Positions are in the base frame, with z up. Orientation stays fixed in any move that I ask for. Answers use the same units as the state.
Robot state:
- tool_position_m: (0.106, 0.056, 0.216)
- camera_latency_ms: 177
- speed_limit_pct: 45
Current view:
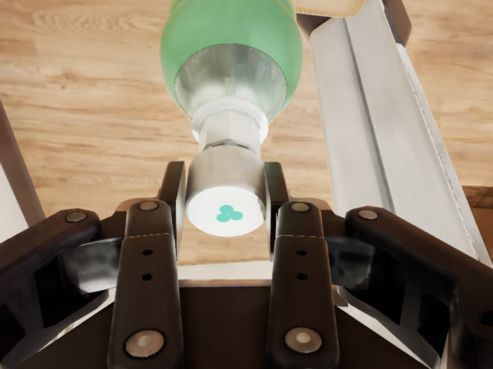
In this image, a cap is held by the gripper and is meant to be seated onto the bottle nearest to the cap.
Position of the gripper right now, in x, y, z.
(0.106, 0.056, 0.216)
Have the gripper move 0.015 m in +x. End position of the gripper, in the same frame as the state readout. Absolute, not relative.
(0.121, 0.056, 0.216)
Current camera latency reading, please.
177 ms
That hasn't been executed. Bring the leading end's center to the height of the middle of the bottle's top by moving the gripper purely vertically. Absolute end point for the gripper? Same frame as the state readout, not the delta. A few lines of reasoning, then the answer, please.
Now at (0.106, 0.056, 0.216)
Move by (0.000, 0.000, -0.007)
x: 0.106 + 0.000 = 0.106
y: 0.056 + 0.000 = 0.056
z: 0.216 - 0.007 = 0.209
So: (0.106, 0.056, 0.209)
